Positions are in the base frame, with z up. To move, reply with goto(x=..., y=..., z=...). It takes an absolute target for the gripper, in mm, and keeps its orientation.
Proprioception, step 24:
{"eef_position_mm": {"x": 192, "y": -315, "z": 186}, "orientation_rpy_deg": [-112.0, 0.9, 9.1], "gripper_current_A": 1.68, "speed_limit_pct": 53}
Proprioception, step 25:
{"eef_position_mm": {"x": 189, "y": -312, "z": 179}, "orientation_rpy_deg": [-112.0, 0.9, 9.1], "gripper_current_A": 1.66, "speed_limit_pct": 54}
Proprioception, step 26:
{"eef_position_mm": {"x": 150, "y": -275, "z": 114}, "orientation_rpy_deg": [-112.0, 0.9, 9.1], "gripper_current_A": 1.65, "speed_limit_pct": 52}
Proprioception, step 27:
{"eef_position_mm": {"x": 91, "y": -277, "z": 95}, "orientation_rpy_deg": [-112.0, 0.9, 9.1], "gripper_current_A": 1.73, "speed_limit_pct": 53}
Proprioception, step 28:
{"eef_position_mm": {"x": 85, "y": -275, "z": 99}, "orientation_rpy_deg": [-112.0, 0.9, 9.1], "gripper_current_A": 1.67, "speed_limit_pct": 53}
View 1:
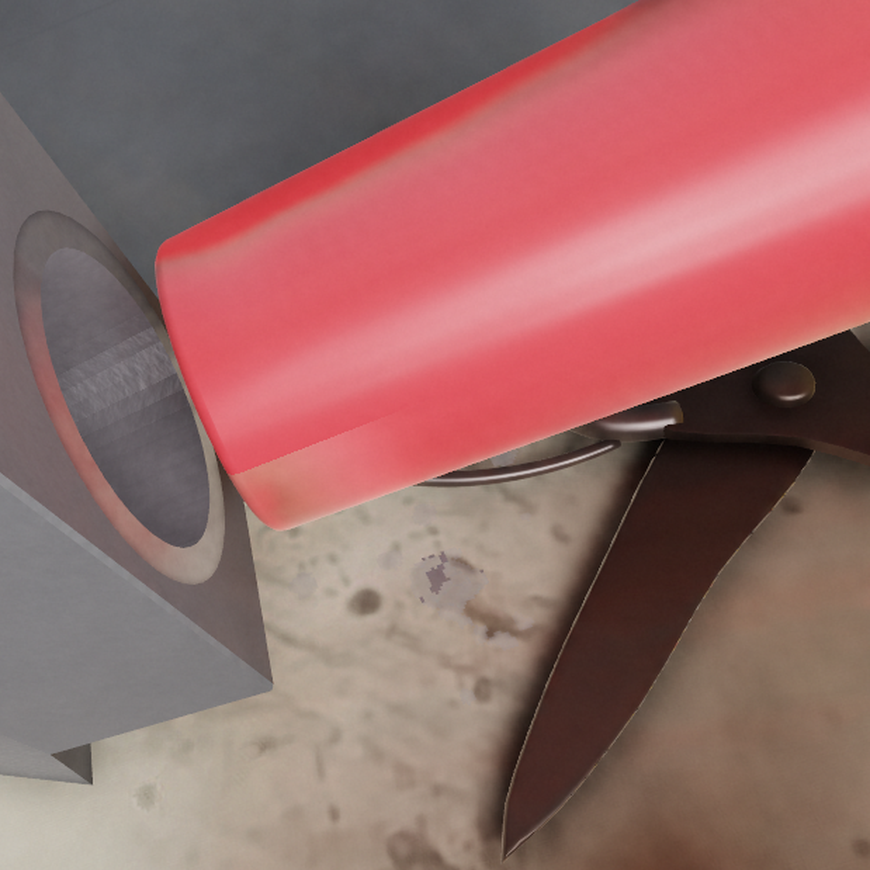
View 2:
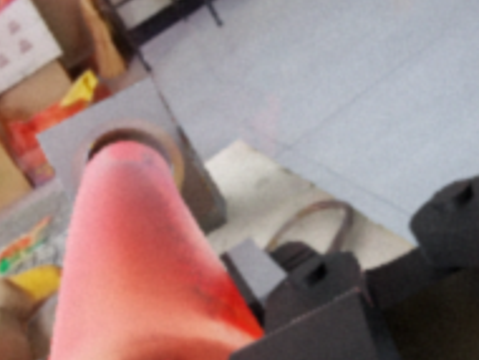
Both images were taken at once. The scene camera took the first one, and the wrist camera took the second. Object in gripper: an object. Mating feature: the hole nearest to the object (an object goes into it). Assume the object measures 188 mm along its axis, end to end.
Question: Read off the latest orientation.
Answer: [-112.0, 0.9, 9.1]
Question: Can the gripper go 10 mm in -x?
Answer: goto(x=75, y=-275, z=99)
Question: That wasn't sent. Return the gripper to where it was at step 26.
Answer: goto(x=150, y=-275, z=114)
